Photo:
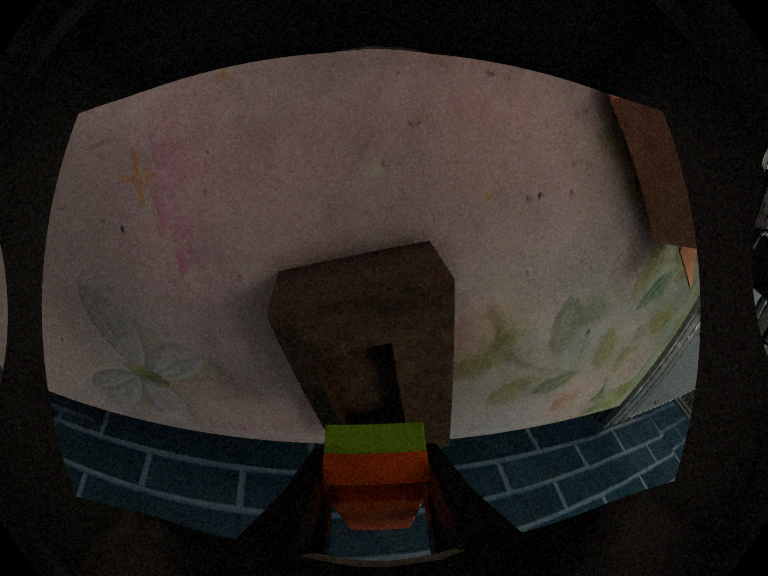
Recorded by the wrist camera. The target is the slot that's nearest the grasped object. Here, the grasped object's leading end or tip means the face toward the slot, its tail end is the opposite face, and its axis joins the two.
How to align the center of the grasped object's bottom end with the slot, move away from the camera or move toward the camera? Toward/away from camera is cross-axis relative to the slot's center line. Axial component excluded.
toward
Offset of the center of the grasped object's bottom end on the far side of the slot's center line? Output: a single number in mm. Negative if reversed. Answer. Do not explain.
1.6
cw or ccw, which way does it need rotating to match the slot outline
ccw
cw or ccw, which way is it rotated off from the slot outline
cw
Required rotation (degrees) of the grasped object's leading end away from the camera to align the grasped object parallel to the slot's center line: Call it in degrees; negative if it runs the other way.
4
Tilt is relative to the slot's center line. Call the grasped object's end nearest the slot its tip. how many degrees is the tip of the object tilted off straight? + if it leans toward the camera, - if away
+4°
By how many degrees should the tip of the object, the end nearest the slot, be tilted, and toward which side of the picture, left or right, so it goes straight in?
7° to the left
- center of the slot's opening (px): (366, 399)
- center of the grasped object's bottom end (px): (376, 459)
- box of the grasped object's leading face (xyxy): [324, 421, 423, 482]
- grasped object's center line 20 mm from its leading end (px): (378, 507)
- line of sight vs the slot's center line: 54°
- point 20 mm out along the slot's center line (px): (371, 437)
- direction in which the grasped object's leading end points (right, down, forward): [-0.04, -0.60, 0.80]
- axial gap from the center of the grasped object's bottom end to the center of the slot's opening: 29.7 mm
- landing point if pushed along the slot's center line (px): (367, 401)
